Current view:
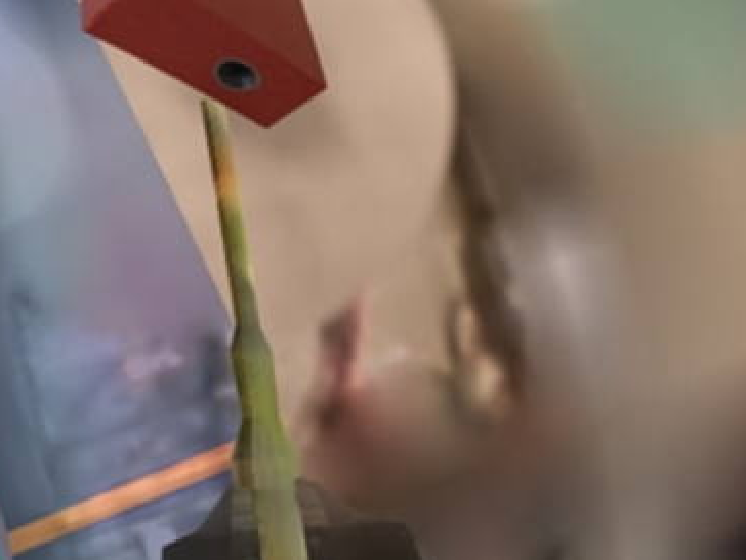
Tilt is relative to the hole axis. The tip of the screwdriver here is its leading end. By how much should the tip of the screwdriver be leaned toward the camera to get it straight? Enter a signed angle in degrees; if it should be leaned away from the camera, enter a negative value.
-15°

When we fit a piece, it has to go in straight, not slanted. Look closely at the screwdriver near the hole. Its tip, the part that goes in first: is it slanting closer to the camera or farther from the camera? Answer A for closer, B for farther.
A

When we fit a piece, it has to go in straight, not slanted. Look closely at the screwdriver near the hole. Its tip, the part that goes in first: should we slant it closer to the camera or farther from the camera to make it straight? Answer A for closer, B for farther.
B

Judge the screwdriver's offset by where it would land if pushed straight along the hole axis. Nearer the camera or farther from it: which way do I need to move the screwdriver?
Farther from it.

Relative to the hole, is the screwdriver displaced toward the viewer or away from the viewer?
Toward the viewer

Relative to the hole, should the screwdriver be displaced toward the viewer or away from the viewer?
Away from the viewer

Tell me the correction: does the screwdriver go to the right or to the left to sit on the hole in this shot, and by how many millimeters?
To the right, 5.9 millimeters
